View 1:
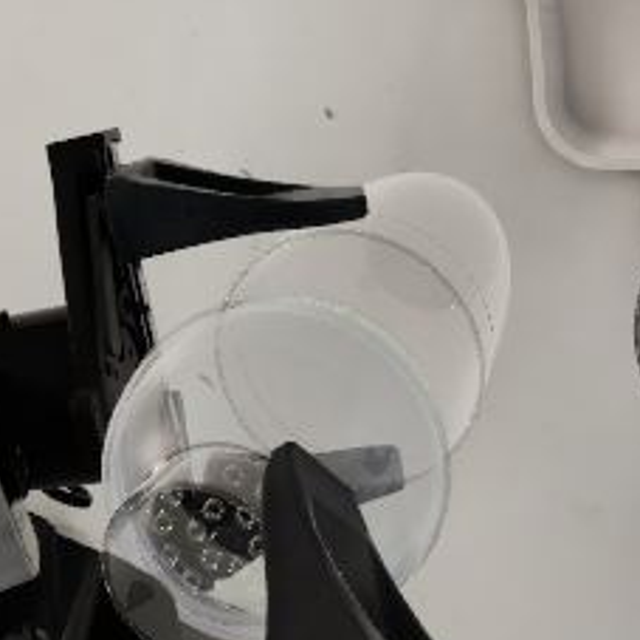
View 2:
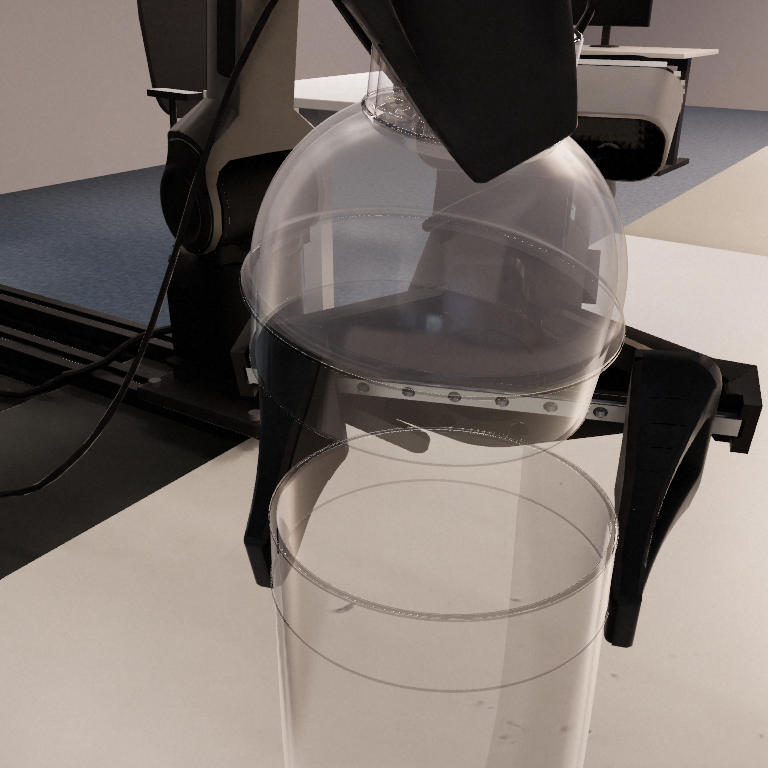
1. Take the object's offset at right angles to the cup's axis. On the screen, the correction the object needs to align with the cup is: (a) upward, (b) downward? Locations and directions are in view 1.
(a) upward

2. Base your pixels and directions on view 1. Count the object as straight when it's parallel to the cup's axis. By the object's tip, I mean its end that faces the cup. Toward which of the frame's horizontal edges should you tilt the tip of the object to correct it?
Toward the top edge

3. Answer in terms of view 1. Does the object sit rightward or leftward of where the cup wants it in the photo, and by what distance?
Leftward, 3.2 mm

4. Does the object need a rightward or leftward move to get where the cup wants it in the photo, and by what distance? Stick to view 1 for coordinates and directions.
Rightward, 3.2 mm

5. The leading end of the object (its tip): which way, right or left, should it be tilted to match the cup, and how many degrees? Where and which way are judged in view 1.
Right, 5.1°

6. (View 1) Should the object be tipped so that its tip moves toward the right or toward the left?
Its tip should move toward the right.
